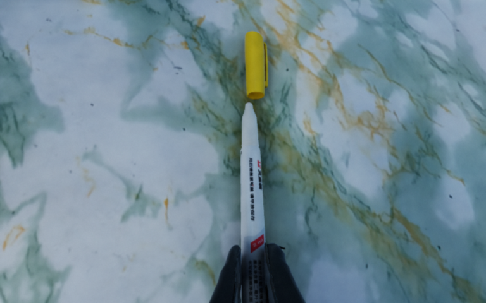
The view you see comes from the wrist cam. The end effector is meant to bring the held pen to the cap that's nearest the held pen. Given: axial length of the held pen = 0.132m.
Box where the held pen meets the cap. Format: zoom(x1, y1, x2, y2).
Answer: zoom(200, 80, 300, 180)
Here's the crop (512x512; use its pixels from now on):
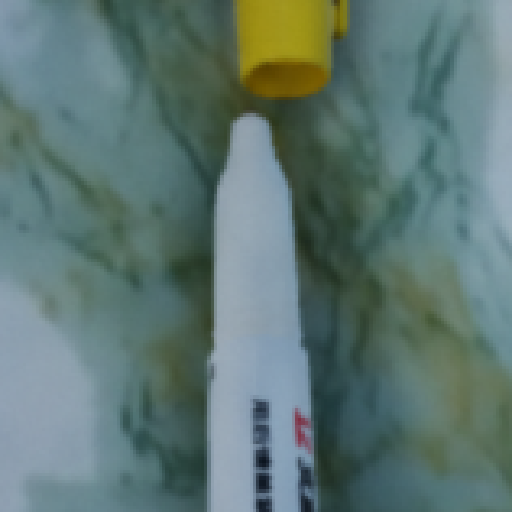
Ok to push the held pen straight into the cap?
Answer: Not yet. Swing the held pen's rear end 15° away from the viewer, pivoting on its leading end. Shift the held pen 4.2 mm to the right and 3.8 mm away from the viewer. Then guide it straight in.
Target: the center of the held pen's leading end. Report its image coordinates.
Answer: (250, 108)
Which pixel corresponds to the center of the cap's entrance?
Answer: (285, 80)
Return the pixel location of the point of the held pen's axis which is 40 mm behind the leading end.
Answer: (260, 424)
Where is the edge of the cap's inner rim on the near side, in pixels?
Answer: (285, 60)
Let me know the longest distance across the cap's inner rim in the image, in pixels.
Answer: 79 px
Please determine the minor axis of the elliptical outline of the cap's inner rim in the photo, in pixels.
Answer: 37 px
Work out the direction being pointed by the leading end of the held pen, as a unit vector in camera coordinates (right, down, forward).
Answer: [-0.01, -0.87, 0.49]
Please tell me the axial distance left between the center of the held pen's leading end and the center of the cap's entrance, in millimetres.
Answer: 5.4 mm
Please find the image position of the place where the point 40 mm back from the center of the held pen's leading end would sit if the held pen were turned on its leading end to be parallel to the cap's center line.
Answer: (257, 455)
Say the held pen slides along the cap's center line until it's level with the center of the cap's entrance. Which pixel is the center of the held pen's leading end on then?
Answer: (249, 65)
